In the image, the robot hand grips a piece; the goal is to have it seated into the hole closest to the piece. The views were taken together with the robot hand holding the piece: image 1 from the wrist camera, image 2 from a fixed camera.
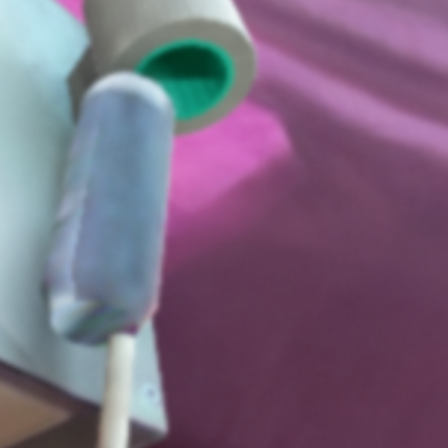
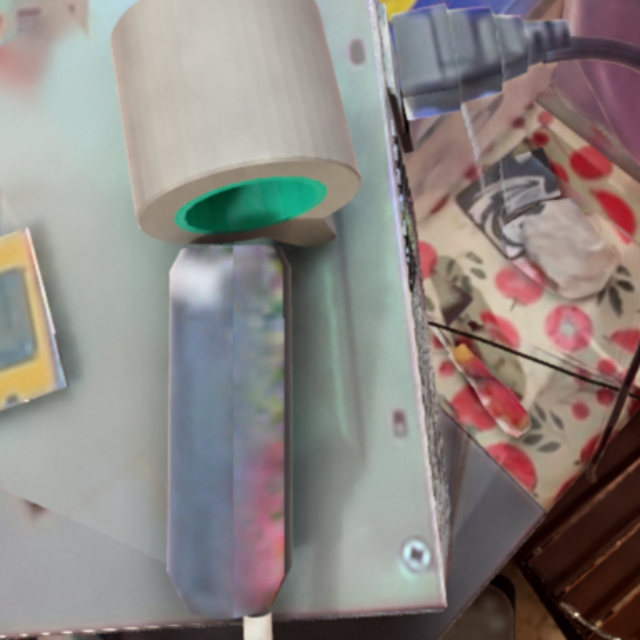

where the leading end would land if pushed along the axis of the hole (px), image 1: (128, 94)
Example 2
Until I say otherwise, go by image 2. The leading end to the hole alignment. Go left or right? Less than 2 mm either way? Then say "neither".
right
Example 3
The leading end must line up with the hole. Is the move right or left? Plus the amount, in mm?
4.7 mm right
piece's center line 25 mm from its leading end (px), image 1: (120, 175)
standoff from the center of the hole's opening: 1.8 mm
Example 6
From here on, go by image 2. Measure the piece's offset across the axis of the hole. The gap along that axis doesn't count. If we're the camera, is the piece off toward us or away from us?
away from us
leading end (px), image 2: (231, 242)
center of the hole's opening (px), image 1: (182, 81)
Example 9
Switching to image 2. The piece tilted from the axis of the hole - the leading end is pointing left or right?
right
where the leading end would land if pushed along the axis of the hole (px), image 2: (229, 234)
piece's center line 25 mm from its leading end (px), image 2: (233, 380)
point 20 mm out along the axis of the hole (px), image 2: (274, 321)
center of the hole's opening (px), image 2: (251, 207)
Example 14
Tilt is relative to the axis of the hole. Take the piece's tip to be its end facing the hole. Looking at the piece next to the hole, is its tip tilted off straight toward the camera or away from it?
Its tip is tilted off toward the camera.
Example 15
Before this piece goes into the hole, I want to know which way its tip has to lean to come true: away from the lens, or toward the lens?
Away from the lens
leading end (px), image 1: (129, 99)
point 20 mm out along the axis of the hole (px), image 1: (204, 141)
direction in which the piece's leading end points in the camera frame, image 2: [-0.03, -0.99, 0.11]
